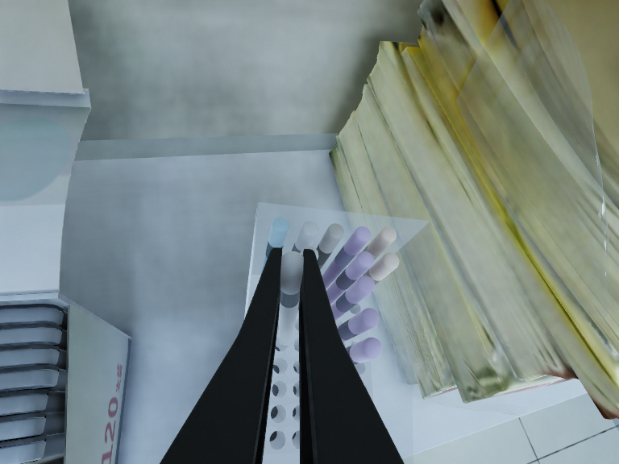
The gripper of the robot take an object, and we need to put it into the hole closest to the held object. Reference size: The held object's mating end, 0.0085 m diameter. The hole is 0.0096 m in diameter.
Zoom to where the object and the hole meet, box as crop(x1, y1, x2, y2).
crop(240, 280, 340, 380)
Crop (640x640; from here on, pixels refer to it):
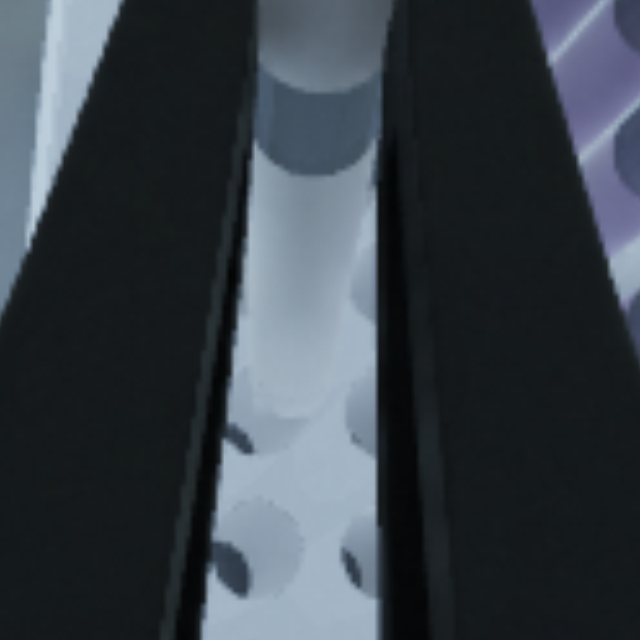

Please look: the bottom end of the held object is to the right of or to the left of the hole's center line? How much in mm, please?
2.7 mm right

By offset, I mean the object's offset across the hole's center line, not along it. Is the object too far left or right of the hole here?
right

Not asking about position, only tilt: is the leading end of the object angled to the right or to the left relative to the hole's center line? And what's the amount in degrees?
7.1° right

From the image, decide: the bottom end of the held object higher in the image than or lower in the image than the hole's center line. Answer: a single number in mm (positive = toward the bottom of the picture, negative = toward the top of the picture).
-2.9

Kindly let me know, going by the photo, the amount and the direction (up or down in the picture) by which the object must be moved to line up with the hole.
Down, 2.9 mm

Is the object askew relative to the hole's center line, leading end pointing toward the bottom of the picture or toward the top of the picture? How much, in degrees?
0.4° down

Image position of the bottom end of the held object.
[291, 378]

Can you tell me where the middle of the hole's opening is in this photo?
[262, 409]

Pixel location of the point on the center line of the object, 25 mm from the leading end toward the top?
[295, 332]

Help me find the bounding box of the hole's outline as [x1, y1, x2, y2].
[217, 362, 307, 456]

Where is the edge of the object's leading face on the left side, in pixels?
[250, 377]

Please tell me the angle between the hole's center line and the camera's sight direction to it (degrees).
10.9

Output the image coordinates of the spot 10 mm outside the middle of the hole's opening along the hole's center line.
[274, 394]

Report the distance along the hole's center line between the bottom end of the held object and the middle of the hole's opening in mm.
Unclear from nearly end-on: about 0 to 21 mm. A side view would help.

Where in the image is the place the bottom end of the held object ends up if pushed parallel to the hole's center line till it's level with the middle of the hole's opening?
[288, 381]
